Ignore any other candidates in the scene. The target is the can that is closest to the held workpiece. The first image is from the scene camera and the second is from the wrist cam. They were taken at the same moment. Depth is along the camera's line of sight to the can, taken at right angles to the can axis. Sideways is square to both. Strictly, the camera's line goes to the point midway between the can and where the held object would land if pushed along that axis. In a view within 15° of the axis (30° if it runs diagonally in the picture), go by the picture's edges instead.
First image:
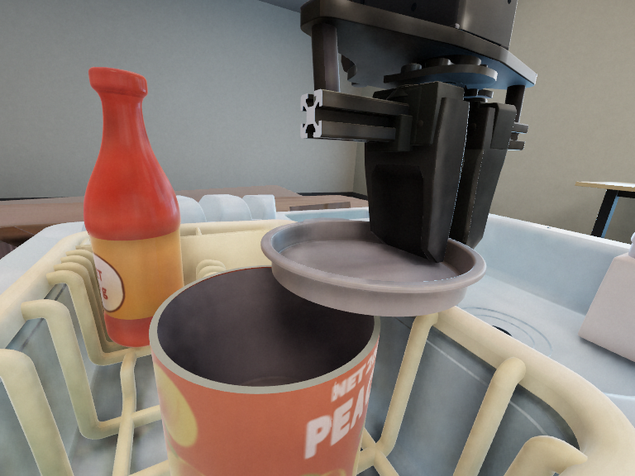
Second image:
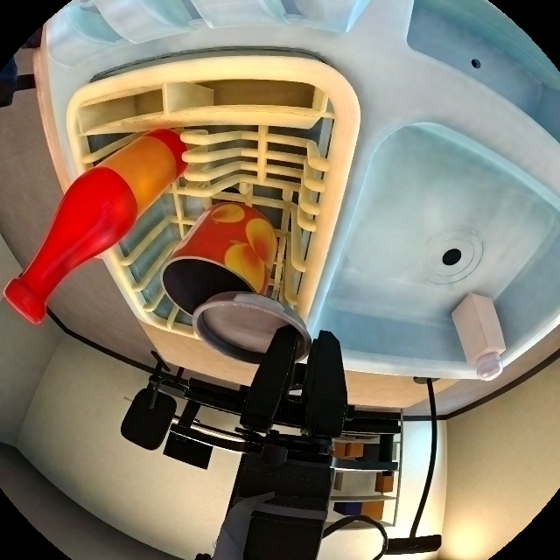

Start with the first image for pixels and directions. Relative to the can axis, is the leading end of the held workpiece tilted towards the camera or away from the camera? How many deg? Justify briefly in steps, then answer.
If it were straight, the held workpiece would be seen about 68° from end-on
It's seen about 69° from end-on
Its rear end leans 69 - 68 = 1° away from the camera, so its leading end points towards the camera
Final answer: Towards, 1°
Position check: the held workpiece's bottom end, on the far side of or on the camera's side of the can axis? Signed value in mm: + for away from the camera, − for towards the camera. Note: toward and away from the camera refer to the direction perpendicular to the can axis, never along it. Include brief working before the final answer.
The first image: leading end at (364, 267), can at (272, 306)
The second image: leading end at (253, 327), can at (208, 297)
Let g be the gap along the axis, d the offset away from the first image's camera, and s the offset to the right in the first image
s ≈ 27.6 mm
In the first image it looks 11.4 mm out along the axis: 0.86 g + 0.5 d - 0.09 s = 11.4
In the second image it looks 4.8 mm out along the axis: 0.84 g - 0.53 d + 0.07 s = 4.8
Solving: g = 10.0 mm, d = 10.5 mm
Final answer: +10.5
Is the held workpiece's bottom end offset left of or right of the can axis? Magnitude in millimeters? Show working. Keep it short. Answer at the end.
Leading end at (364, 267), can at (272, 306)
Gap along the axis ≈ 10.0 mm
Pushed straight in, it lands at (361, 295)
Its miss has a component of 87.7 px right
Scale that way ≈ 3.18 px/mm
Offset = 87.7 / 3.18 = 27.6 mm
Final answer: Right, 27.6 mm
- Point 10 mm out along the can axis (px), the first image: (272, 276)
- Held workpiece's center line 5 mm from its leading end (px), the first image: (365, 252)
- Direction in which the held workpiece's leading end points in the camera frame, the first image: [-0.06, 0.96, 0.27]
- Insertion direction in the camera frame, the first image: [-0.06, 0.95, 0.29]
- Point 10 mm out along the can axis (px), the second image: (202, 311)
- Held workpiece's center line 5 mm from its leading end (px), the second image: (251, 334)
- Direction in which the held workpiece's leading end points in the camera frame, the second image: [0.16, -0.71, 0.69]
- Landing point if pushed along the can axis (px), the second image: (257, 312)
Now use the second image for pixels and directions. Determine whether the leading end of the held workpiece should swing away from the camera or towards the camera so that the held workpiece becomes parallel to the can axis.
Towards
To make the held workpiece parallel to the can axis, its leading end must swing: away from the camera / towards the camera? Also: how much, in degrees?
Towards, 2°
